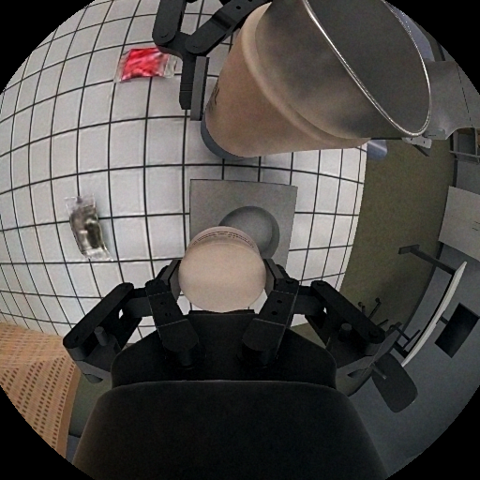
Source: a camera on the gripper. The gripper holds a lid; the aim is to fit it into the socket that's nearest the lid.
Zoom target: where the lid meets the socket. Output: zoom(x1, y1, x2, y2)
zoom(100, 150, 330, 380)
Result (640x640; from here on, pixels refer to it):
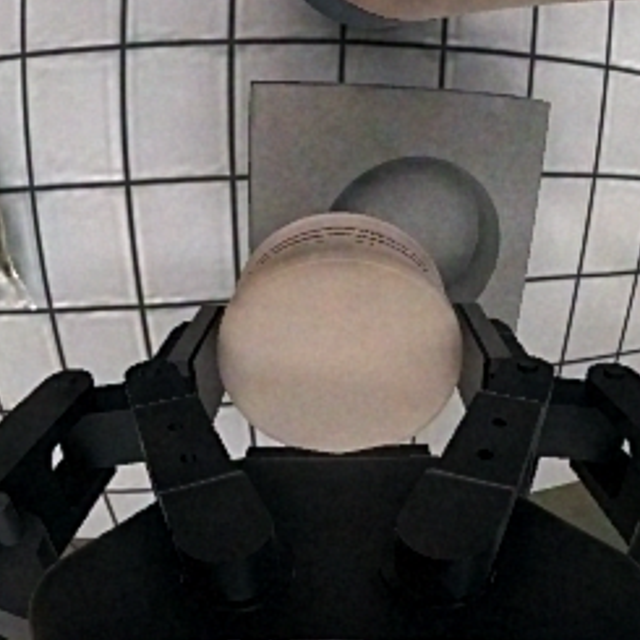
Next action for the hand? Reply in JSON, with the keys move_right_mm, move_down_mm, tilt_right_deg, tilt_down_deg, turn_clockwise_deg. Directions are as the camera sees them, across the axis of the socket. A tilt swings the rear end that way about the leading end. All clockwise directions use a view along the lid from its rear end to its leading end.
{"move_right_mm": 28.9, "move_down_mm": -10.3, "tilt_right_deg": 11, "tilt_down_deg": 0, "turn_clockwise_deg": 0}
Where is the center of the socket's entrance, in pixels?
(412, 252)
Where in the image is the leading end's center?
(340, 313)
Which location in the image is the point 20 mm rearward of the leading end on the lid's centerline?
(339, 348)
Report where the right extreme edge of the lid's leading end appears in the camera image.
(445, 310)
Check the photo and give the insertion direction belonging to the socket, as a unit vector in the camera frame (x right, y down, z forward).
[-0.27, -0.34, 0.90]
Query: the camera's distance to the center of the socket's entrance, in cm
18.3 cm
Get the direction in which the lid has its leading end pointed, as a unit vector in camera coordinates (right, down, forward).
[-0.08, -0.36, 0.93]
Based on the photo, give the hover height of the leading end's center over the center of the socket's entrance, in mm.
18.0
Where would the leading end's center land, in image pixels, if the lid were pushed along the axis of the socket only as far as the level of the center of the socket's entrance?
(329, 289)
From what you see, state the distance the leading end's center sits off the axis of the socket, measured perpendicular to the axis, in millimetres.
30.7
